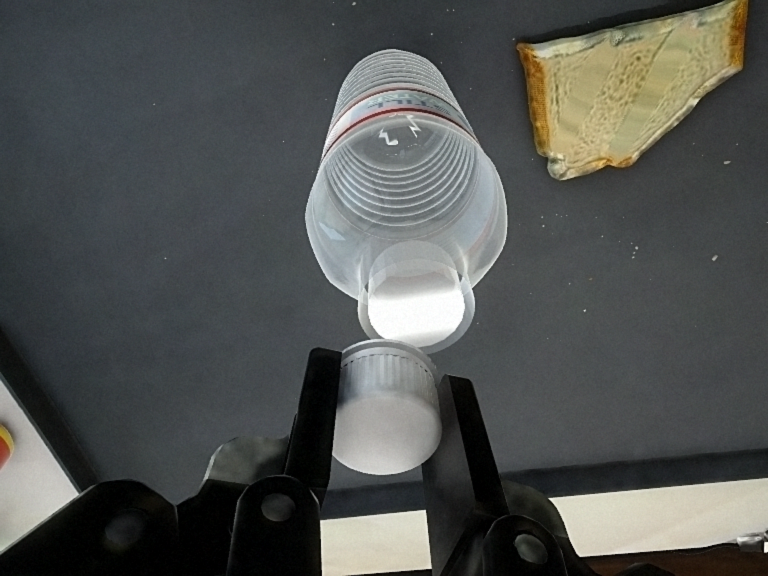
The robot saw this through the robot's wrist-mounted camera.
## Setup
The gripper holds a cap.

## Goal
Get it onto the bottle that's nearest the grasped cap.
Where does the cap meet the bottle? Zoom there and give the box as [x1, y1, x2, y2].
[260, 200, 570, 510]
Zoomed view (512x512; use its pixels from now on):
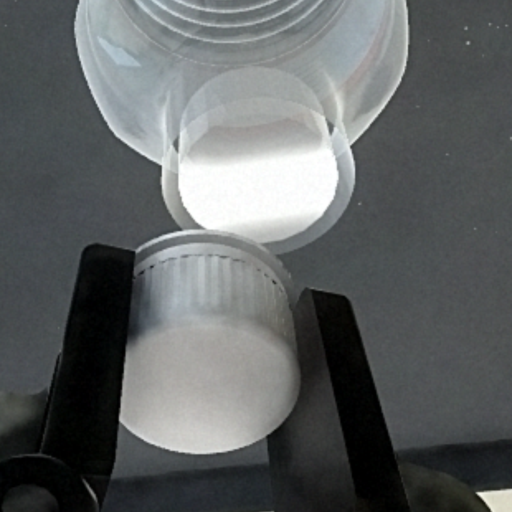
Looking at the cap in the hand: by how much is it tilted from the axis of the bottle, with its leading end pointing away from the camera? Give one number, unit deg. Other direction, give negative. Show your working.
If it were straight, the cap would be seen about 43° from end-on
It's seen about 41° from end-on
Its tail end leans 43 - 41 = 2° nearer to the camera, so its leading end points further from the camera
Answer: 2
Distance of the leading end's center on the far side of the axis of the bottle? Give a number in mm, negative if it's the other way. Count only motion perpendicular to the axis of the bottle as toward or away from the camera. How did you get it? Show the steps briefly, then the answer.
Leading end at [201, 304], bottle at [258, 182]
Gap along the axis ≈ 6.1 mm
Pushed straight on, it lands at [201, 275]
Its miss has a component of 90.2 px further from the camera
Scale that way ≈ 5.48 px/mm
Offset = 90.2 / 5.48 = 16.5 mm
Answer: 16.5
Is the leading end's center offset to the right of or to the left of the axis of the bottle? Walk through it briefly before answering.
Leading end at [201, 304], bottle at [258, 182]
Gap along the axis ≈ 6.1 mm
Pushed straight on, it lands at [201, 275]
Its miss has a component of 62.0 px to the left
Scale that way ≈ 6.94 px/mm
Offset = 62.0 / 6.94 = 8.9 mm
Answer: left
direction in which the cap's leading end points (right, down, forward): [-0.01, -0.51, 0.86]
